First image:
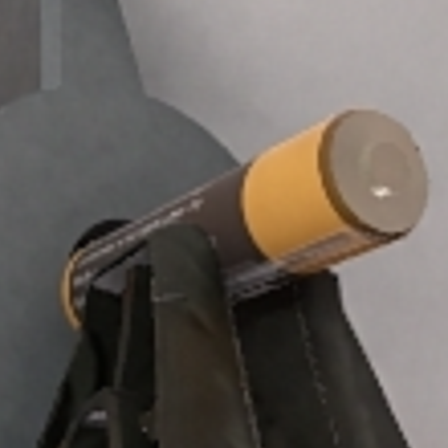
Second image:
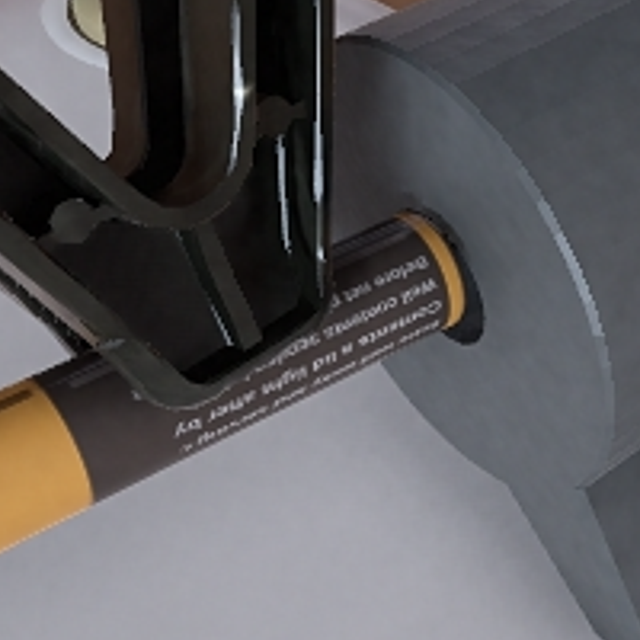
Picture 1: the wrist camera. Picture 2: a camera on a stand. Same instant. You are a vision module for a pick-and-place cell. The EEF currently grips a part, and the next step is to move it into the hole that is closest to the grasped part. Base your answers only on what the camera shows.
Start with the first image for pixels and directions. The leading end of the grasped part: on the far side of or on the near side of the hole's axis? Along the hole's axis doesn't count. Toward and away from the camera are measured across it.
Near side

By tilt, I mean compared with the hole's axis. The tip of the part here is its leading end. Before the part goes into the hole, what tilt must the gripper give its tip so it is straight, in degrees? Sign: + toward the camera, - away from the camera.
+3°

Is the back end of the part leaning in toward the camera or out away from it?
toward

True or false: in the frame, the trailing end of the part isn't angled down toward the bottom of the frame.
False

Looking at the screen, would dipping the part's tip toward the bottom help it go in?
Yes
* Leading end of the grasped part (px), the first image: (105, 295)
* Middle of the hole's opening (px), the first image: (125, 282)
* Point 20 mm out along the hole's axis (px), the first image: (233, 218)
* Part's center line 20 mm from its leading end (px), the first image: (212, 246)
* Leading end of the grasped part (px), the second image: (435, 265)
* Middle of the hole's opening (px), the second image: (436, 277)
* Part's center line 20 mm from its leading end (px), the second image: (218, 367)
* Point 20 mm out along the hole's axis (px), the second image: (231, 393)
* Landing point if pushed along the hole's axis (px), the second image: (445, 259)
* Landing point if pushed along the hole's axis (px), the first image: (99, 298)
